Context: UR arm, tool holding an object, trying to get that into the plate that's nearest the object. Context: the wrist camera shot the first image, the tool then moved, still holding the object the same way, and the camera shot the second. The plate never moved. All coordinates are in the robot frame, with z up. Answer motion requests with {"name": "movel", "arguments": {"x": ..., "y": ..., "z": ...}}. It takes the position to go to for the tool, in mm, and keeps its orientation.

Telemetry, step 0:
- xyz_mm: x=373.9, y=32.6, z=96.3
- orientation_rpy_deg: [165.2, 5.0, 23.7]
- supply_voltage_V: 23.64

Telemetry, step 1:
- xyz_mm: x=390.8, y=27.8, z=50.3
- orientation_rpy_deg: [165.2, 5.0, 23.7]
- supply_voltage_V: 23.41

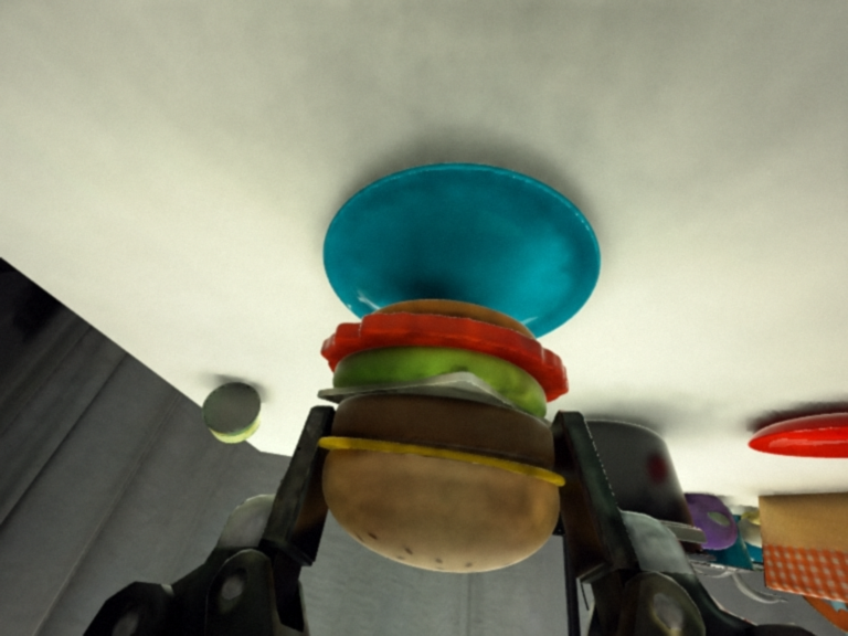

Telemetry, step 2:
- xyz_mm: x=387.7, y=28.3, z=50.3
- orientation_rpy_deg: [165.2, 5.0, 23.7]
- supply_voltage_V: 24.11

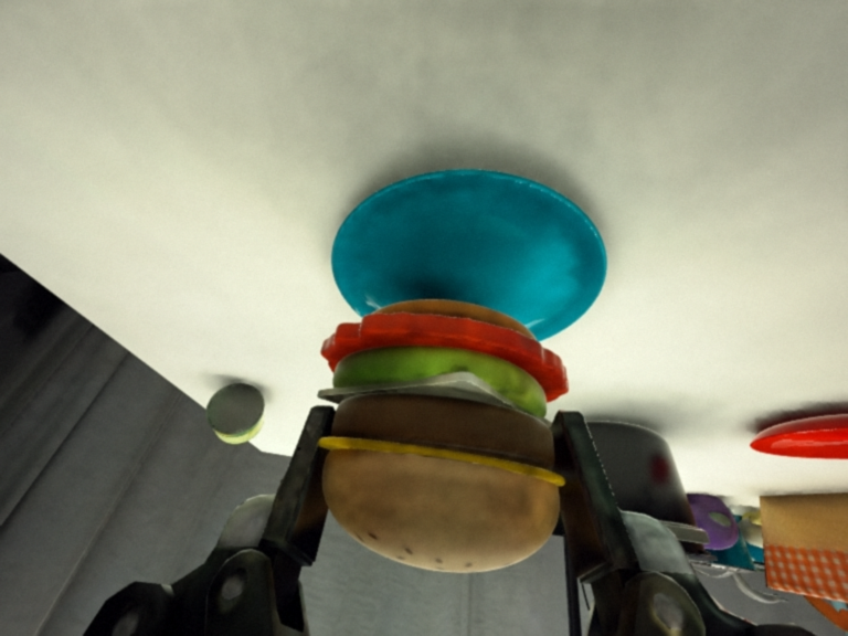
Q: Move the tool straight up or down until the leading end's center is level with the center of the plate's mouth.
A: {"name": "movel", "arguments": {"x": 387.7, "y": 28.3, "z": 31.0}}
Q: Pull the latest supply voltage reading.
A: 24.11 V
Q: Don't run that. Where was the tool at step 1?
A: x=390.8, y=27.8, z=50.3
